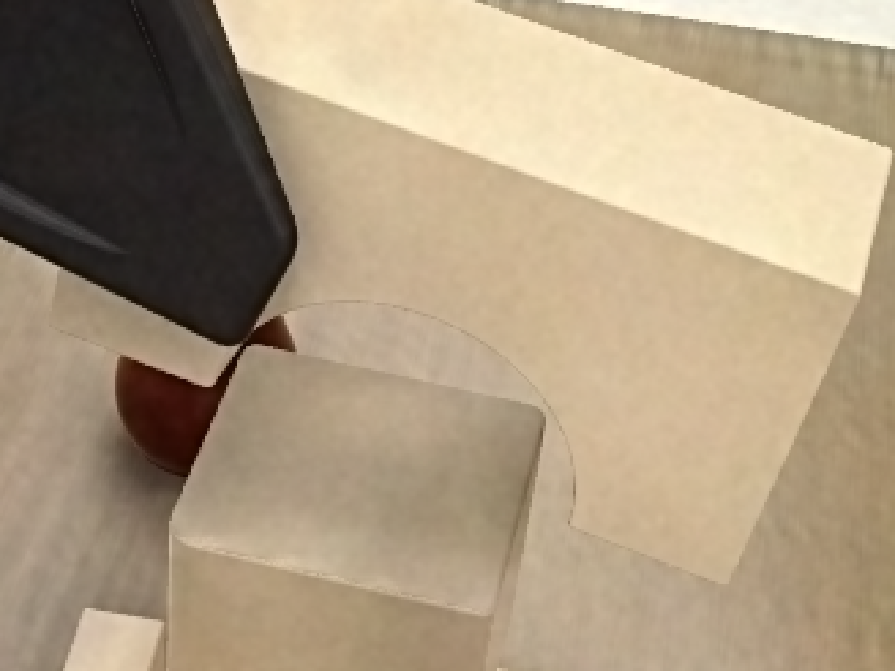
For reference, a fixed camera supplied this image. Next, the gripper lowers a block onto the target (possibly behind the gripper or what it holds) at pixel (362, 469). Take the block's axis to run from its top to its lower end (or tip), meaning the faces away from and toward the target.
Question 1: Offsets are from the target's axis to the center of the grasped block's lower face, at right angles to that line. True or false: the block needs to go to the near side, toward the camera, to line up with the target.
True
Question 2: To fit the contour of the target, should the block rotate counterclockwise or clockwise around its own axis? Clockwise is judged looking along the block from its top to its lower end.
counterclockwise
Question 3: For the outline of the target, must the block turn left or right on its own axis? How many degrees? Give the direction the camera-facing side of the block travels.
right, 3 degrees
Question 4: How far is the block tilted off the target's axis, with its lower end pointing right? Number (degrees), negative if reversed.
-10
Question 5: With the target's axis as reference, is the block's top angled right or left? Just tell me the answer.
right
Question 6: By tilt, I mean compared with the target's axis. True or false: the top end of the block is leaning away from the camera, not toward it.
True
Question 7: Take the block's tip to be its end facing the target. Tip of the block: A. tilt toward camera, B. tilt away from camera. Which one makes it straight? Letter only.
B
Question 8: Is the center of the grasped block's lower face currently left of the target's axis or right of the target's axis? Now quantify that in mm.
right, 4.5 mm
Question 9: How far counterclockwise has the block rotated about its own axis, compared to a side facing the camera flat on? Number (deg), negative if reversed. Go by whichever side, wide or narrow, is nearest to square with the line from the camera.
-6
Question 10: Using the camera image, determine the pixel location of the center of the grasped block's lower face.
(422, 378)
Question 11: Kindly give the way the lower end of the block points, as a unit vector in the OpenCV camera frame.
[-0.22, 0.77, 0.60]
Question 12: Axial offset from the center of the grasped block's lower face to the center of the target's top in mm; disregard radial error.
10.6 mm
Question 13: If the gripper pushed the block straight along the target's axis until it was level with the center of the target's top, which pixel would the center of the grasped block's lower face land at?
(412, 463)
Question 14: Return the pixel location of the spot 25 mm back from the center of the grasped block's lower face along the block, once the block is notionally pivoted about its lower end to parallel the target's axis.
(448, 149)
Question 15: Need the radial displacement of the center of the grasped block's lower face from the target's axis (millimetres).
4.8 mm
